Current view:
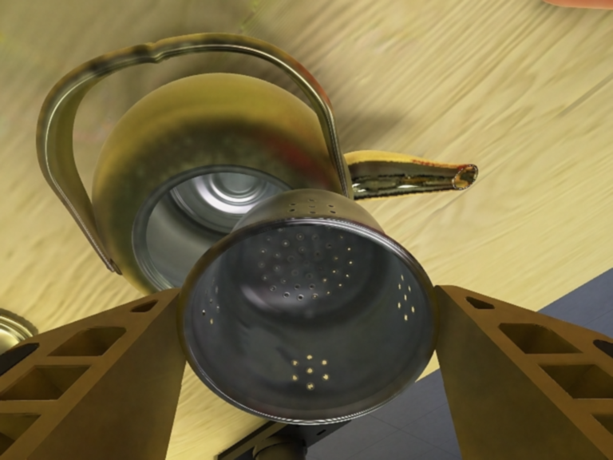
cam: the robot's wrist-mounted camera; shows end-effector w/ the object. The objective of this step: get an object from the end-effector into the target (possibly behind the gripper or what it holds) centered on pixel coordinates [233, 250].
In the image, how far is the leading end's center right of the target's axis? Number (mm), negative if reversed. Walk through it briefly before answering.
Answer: Leading end at (307, 262), target at (233, 250)
Gap along the axis ≈ 15.8 mm
Pushed straight in, it lands at (301, 240)
Its miss has a component of 69.2 px right
Scale that way ≈ 2.24 px/mm
Offset = 69.2 / 2.24 = 30.9 mm
=> 30.9
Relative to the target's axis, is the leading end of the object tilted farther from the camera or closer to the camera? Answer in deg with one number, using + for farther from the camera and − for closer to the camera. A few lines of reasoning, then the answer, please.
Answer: Leading end at (307, 262)
30 mm back along its center line: (308, 308)
If it were straight, that would be at (322, 318)
The difference has a component of 10.2 px closer to the camera
At about 2.13 px/mm, that's 10.2 / 2.13 = 4.8 mm
Its rear end leans asin(4.8 / 30) = 9° that way, so its leading end points farther from the camera
=> 9
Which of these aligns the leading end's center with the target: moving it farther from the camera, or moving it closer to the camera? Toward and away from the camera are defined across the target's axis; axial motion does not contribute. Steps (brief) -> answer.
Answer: Leading end at (307, 262), target at (233, 250)
Gap along the axis ≈ 15.8 mm
Pushed straight in, it lands at (301, 240)
Its miss has a component of 2.5 px closer to the camera
Scale that way ≈ 1.82 px/mm
Offset = 2.5 / 1.82 = 1.4 mm
=> Farther
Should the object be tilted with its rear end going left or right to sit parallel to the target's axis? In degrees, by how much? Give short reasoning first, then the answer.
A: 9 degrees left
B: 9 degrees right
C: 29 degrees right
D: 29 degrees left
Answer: Leading end at (307, 262)
30 mm back along its center line: (308, 308)
If it were straight, that would be at (322, 318)
The difference has a component of 13.7 px left
At about 3.05 px/mm, that's 13.7 / 3.05 = 4.5 mm
Its rear end leans asin(4.5 / 30) = 9° that way, so its leading end points right
=> B
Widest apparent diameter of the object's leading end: 147 px
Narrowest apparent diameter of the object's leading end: 129 px
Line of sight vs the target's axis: 36 degrees
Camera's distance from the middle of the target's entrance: 13.8 cm
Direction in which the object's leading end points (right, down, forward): [-0.01, -0.40, 0.92]
